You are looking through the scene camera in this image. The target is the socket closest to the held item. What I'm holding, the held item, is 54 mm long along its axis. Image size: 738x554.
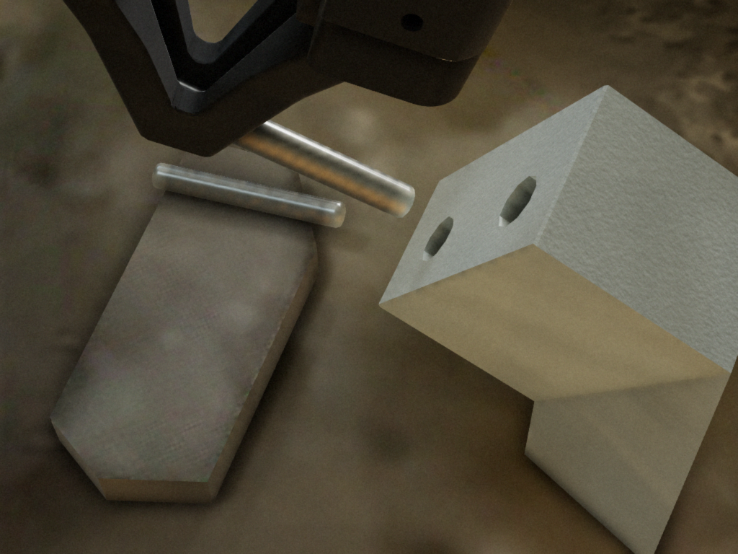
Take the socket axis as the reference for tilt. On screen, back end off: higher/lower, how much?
Lower, 7.7°
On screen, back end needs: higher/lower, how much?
Higher, 7.7°
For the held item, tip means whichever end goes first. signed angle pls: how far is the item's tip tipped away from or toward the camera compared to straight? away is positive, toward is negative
+5.9°
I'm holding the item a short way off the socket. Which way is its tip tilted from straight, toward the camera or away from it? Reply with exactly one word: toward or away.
away
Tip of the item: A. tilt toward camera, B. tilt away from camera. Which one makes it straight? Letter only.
A
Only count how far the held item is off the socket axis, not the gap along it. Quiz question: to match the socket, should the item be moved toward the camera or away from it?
Toward it
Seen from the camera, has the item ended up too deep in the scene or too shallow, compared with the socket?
Too deep
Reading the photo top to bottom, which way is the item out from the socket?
Toward the top
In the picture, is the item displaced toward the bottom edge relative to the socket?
No
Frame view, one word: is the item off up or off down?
up
